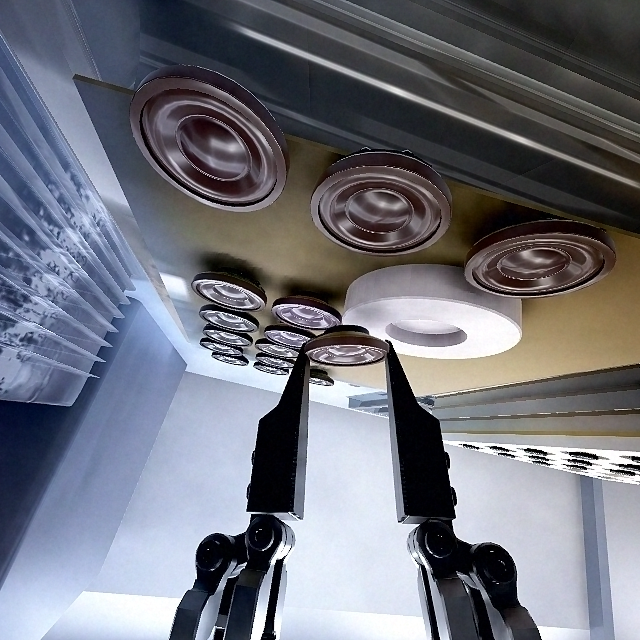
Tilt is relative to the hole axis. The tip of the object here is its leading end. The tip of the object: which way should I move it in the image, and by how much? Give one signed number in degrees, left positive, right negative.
-10°
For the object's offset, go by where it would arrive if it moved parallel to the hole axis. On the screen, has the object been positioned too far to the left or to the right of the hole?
It has been positioned too far to the left.
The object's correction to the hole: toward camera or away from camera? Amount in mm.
Away from camera, 11.8 mm.
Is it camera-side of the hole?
Yes.
